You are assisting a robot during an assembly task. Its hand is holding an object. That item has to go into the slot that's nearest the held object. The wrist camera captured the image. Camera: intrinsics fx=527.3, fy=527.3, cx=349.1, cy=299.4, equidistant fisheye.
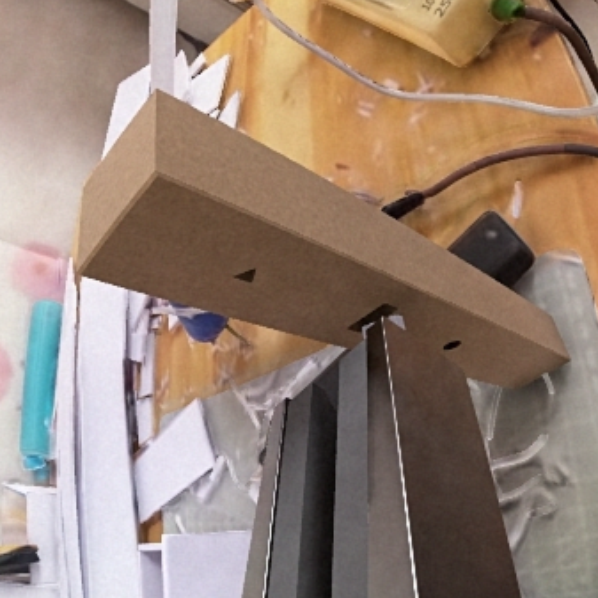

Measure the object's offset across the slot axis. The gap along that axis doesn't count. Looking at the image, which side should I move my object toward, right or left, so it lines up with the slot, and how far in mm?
Left, 1.6 mm
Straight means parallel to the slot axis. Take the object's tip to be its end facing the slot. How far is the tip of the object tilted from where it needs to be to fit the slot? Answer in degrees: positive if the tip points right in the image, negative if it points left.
+5°
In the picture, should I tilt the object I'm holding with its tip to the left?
Yes
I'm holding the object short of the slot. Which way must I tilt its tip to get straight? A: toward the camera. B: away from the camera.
B
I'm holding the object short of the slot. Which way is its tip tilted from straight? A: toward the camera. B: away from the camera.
A
